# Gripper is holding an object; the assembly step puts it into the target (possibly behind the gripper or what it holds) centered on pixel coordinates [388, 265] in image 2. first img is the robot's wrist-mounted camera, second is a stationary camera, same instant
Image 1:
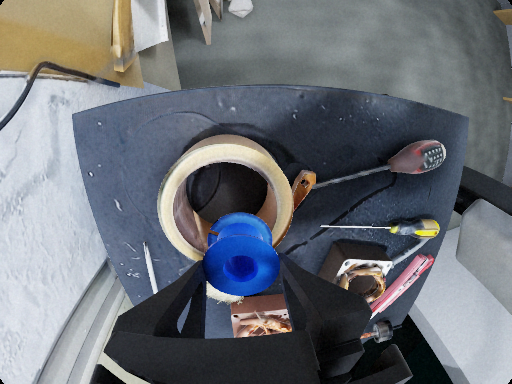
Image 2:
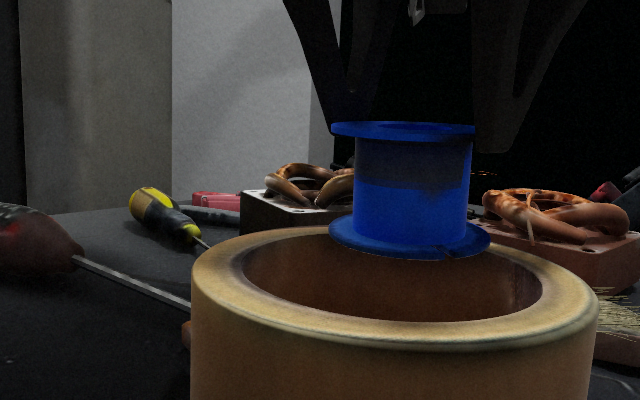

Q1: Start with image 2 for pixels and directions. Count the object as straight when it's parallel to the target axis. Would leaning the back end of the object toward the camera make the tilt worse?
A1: Yes
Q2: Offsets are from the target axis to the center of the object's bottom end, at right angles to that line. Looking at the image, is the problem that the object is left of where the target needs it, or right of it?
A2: It's right of it.
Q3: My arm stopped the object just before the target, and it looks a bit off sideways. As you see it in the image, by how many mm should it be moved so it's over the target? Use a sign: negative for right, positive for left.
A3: +4.9 mm
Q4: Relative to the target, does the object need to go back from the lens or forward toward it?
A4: Forward toward the lens, 24.2 mm.
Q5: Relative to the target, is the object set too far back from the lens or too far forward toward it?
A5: Too far back from the lens, 24.2 mm.
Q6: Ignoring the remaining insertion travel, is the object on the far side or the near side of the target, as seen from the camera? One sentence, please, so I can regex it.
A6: It is on the far side.
